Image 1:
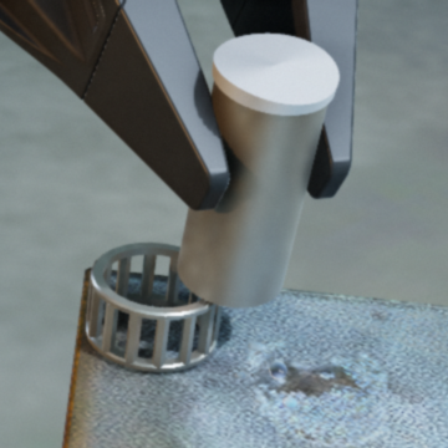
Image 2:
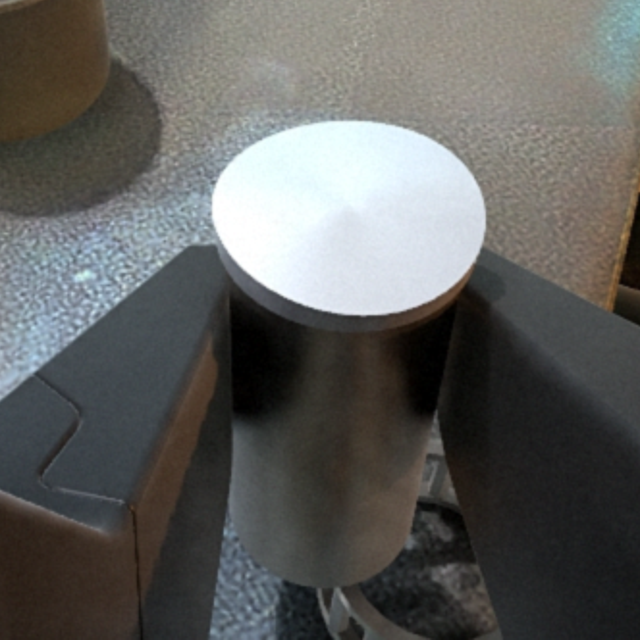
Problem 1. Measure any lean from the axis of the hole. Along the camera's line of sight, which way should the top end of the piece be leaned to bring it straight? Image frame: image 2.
Toward the camera

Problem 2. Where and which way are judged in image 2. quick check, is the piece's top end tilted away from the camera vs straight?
yes

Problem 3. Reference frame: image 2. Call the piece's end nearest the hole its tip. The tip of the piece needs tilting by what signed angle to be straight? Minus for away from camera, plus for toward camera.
-6°

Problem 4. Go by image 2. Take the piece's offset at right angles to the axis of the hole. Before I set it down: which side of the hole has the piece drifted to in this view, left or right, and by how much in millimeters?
Left, 13.1 millimeters

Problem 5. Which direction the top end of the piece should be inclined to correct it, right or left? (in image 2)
It should be inclined to the right.
